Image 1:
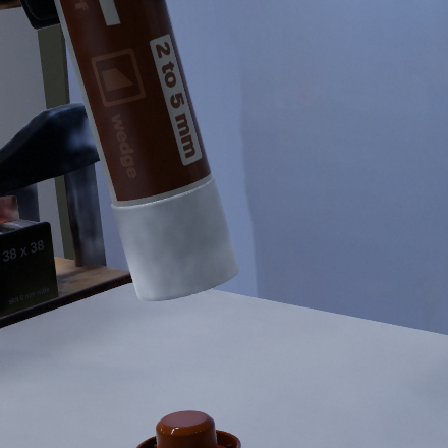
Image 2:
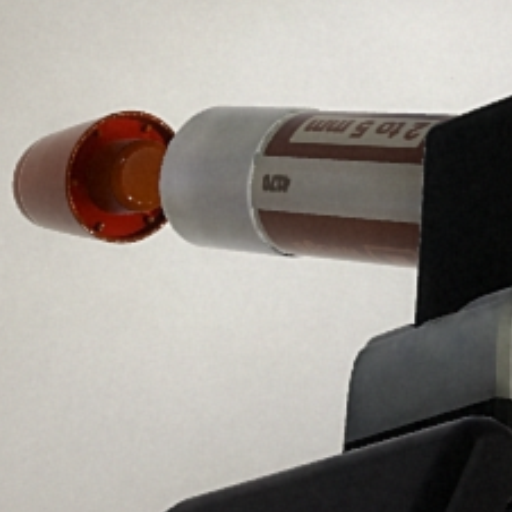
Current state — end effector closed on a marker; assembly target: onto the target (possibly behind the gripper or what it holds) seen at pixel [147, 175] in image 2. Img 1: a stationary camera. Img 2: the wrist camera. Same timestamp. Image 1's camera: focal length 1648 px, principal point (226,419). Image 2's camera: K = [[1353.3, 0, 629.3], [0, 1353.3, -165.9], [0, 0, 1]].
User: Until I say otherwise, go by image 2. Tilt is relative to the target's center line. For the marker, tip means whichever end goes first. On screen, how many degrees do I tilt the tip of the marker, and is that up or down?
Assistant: 5°, down

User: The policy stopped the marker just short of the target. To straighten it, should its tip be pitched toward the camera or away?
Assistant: Its tip should be pitched away from the camera.

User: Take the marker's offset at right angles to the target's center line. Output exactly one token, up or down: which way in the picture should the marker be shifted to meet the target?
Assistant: up

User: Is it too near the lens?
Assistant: Yes

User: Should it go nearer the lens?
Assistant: No

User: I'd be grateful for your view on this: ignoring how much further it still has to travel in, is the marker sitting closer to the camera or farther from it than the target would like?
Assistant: closer
